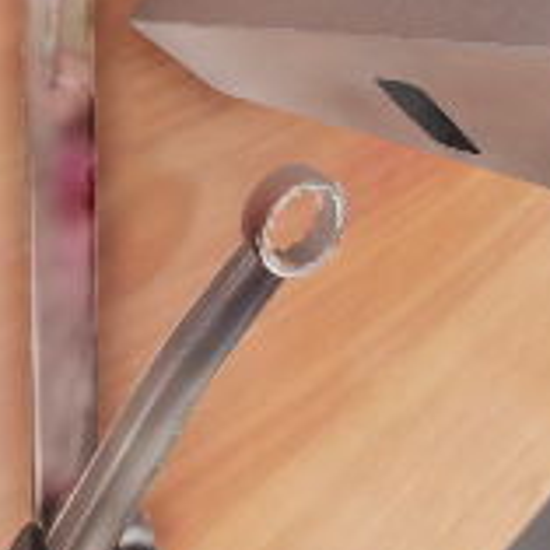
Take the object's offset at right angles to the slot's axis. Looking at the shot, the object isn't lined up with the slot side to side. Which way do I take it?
Right
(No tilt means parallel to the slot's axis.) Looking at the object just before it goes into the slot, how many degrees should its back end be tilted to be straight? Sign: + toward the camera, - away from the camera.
+6°
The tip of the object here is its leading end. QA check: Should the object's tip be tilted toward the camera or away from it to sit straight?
The tip should be tilted 6° away from the camera.
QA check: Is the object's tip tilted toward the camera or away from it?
The tip is tilted 6° toward the camera.
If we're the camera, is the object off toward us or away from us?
away from us
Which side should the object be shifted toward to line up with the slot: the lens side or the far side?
the lens side
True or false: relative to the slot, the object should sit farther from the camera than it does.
False
